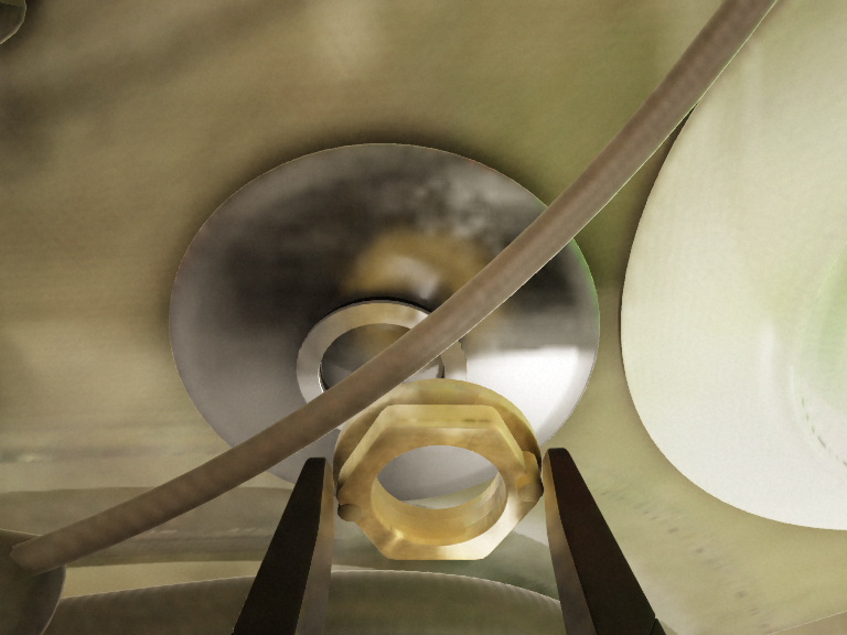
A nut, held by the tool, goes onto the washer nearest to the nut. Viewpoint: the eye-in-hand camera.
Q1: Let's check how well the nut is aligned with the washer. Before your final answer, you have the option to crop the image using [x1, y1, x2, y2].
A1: [140, 115, 660, 635]
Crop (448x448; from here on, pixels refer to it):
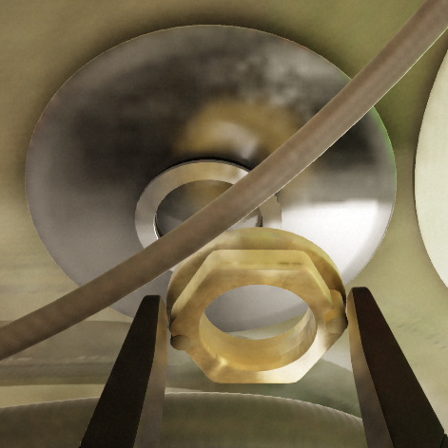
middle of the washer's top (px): (208, 225)
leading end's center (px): (255, 299)
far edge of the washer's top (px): (211, 280)
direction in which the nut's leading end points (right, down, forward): [-0.02, -0.48, 0.88]
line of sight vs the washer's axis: 38 degrees
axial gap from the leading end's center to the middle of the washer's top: 29 mm
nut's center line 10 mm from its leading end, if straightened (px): (257, 329)
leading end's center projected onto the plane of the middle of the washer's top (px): (250, 229)
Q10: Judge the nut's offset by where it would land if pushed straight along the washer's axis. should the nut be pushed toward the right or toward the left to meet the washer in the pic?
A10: toward the left
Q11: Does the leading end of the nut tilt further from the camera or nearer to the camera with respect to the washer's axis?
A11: further
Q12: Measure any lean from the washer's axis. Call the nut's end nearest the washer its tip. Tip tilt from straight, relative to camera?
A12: 3° away from the camera.
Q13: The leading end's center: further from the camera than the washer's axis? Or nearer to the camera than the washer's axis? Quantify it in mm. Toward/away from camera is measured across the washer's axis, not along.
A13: further, 2 mm
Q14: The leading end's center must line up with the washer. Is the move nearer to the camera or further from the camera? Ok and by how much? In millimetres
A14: nearer, 2 mm
